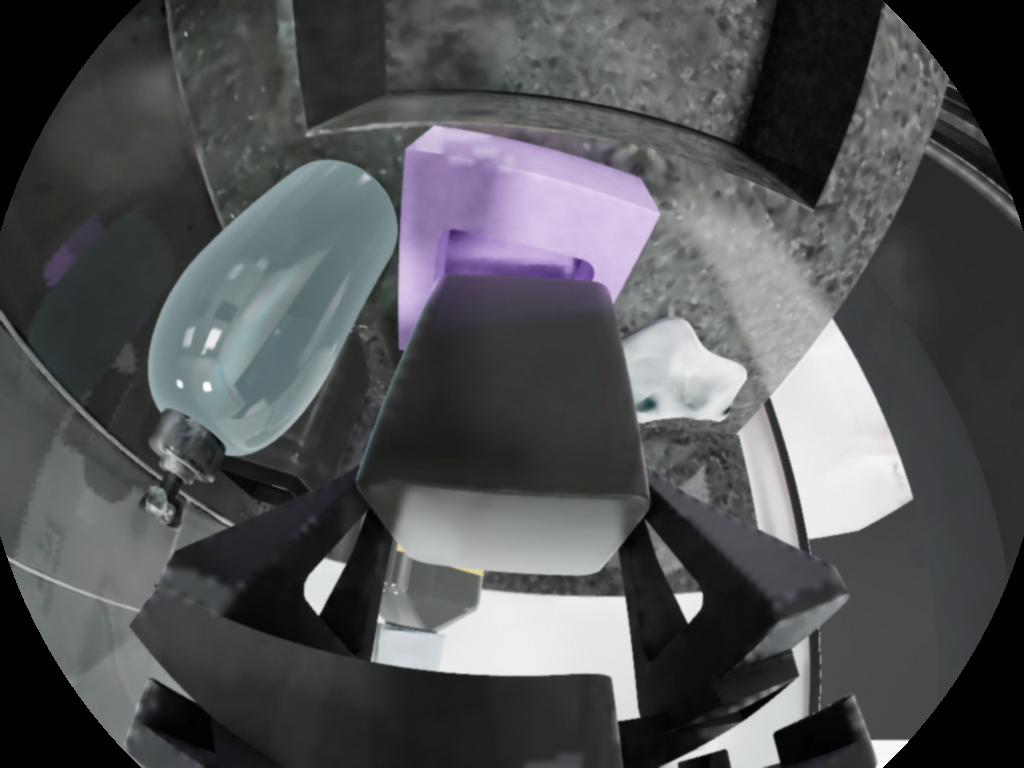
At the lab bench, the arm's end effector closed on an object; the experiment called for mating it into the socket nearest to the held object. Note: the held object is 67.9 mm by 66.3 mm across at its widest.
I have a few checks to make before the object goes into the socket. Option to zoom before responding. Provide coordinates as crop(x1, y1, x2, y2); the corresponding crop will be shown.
crop(240, 140, 790, 690)
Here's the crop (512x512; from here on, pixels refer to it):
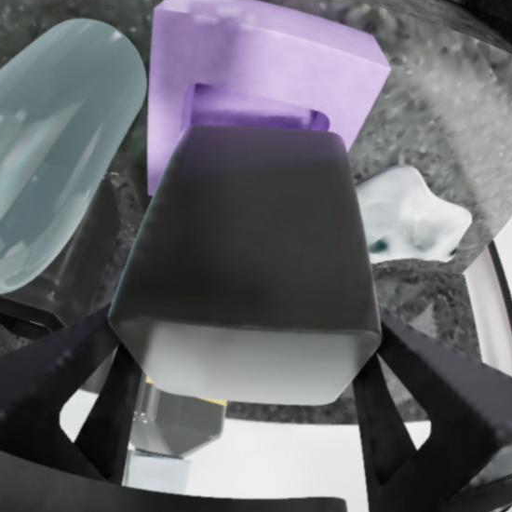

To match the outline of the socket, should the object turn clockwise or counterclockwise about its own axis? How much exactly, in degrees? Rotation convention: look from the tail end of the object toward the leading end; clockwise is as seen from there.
13 deg clockwise

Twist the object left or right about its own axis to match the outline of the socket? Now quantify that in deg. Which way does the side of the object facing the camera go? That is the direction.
13 deg right

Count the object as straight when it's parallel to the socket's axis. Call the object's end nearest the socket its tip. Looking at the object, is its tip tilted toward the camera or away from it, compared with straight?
away

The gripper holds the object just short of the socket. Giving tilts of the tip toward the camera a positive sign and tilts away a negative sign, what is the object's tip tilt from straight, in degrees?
-6°

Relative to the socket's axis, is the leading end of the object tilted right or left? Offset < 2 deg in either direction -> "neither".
neither

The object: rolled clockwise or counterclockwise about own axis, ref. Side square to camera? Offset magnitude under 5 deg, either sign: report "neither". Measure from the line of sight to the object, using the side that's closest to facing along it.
neither

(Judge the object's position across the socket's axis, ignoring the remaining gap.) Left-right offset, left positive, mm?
-9.3 mm

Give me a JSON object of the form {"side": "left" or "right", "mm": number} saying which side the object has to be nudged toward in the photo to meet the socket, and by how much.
{"side": "left", "mm": 9.3}

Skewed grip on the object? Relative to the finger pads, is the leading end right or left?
right

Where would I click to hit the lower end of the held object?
(260, 190)

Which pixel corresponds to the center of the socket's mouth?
(246, 151)

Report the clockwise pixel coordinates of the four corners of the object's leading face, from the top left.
(178, 124), (347, 132), (323, 242), (195, 234)

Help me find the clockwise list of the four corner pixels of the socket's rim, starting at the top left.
(185, 80), (334, 116), (291, 207), (175, 182)

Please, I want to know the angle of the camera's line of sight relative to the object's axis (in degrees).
40

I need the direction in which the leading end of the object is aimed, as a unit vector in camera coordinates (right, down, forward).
[0.07, -0.72, 0.69]

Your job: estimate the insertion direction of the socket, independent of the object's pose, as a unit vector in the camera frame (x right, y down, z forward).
[0.09, -0.79, 0.61]

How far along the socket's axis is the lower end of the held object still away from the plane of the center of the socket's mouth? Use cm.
2.52 cm

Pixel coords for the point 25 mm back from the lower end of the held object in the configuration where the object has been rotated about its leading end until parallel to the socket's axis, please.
(255, 234)

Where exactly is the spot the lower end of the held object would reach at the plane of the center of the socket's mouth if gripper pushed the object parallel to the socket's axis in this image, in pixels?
(264, 154)

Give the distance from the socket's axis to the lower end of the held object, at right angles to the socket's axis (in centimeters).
0.93
